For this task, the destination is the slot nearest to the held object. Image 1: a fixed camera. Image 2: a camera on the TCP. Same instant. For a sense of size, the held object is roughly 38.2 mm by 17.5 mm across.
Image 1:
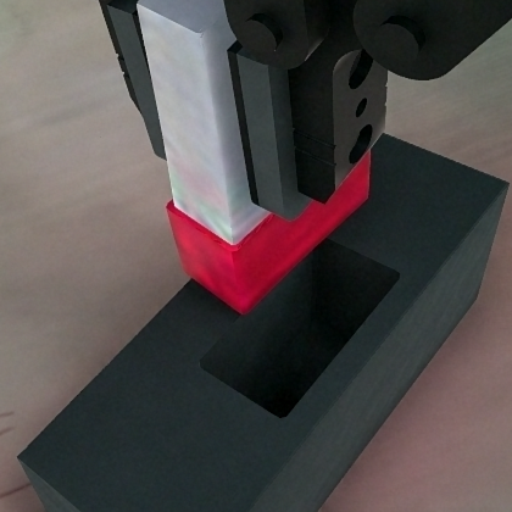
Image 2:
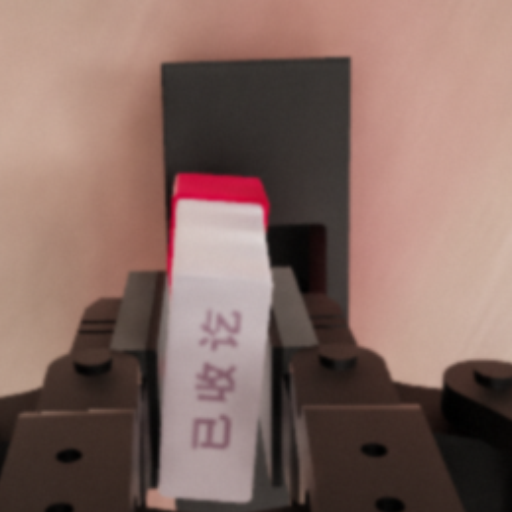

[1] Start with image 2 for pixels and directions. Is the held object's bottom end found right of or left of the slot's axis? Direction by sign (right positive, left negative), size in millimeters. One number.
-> -15.0

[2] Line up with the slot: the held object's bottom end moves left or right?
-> Right

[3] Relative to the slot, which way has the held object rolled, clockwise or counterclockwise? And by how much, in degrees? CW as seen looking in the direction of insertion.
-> Clockwise, 6°

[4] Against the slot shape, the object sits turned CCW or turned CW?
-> CW

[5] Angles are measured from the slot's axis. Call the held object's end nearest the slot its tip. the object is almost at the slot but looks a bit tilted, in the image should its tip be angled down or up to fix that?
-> its tip should be angled down.

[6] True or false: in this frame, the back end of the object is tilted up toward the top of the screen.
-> False

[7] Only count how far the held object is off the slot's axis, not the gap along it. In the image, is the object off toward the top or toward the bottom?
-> Top
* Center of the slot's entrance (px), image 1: x=301, y=318
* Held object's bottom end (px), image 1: x=276, y=233
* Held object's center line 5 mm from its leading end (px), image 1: x=274, y=218
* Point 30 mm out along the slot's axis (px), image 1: x=303, y=211
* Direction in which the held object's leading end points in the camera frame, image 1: [0.22, 0.60, 0.77]
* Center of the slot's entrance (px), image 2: x=280, y=317
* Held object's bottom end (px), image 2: x=210, y=264
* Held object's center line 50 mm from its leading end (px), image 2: x=213, y=355
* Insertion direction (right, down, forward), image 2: [0.02, -0.19, 0.98]
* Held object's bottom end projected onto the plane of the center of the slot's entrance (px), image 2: x=210, y=261
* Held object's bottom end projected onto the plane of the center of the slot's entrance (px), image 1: x=276, y=244

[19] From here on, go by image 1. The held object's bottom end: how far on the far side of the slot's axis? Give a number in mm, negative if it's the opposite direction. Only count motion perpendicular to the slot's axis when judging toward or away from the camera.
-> 18.7

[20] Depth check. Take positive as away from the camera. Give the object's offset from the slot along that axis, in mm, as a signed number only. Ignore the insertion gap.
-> +18.7
